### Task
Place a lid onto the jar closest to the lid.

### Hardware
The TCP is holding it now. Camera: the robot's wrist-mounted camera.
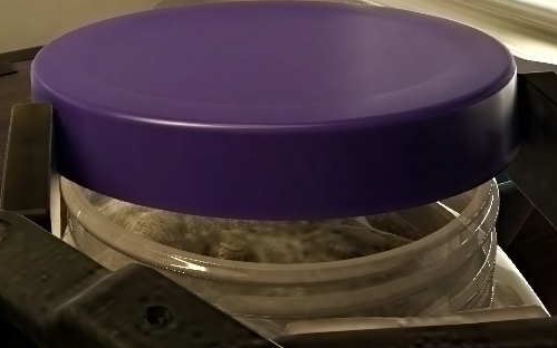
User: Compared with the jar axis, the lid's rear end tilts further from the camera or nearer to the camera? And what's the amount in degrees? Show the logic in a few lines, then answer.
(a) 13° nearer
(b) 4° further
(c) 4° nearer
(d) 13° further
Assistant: Bottom at (263, 115)
10 mm back along its center line: (261, 68)
If it were straight, that would be at (261, 69)
The difference has a component of 1.3 px further from the camera
At about 1.74 px/mm, that's 1.3 / 1.74 = 0.7 mm
Its rear end leans asin(0.7 / 10) = 4° that way, so its bottom points nearer to the camera
Answer: b
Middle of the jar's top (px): (270, 148)
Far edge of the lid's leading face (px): (261, 54)
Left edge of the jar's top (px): (67, 147)
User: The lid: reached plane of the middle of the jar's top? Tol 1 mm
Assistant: No
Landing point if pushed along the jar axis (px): (264, 151)
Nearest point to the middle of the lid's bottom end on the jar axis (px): (268, 113)
